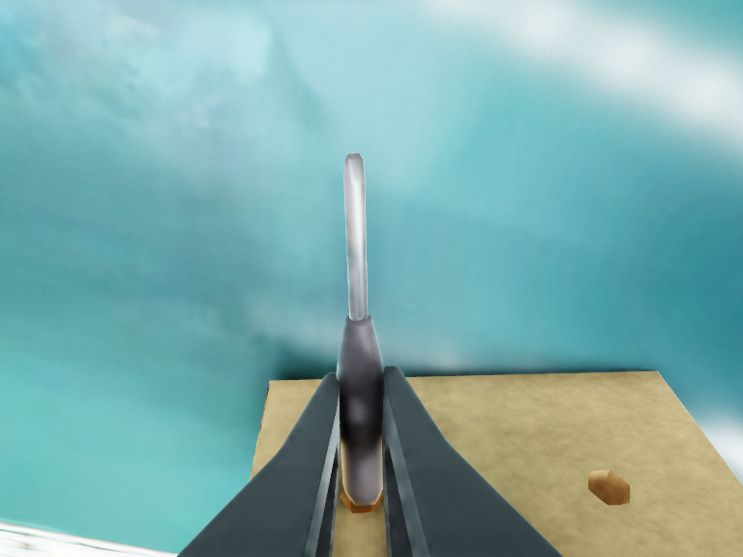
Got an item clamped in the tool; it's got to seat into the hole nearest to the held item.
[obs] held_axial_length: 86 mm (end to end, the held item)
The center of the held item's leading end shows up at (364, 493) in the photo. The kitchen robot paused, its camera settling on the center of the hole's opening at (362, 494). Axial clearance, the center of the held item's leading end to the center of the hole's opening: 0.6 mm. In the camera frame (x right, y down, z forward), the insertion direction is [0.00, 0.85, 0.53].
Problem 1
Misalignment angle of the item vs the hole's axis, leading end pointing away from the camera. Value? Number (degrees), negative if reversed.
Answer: -4
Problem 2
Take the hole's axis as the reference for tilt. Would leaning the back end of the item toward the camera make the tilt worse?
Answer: No
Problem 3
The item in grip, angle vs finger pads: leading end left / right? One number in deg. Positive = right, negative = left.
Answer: 2
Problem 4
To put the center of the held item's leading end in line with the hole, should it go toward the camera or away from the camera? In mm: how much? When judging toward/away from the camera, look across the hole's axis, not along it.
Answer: 0 mm
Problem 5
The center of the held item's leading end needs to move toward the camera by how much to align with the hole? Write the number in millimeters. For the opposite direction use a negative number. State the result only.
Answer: 0
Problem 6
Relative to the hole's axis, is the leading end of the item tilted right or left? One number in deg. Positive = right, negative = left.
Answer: 0
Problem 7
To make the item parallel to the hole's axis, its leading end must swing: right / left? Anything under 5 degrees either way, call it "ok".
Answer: ok
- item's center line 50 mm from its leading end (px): (359, 329)
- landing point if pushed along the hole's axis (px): (364, 495)
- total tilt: 4 degrees
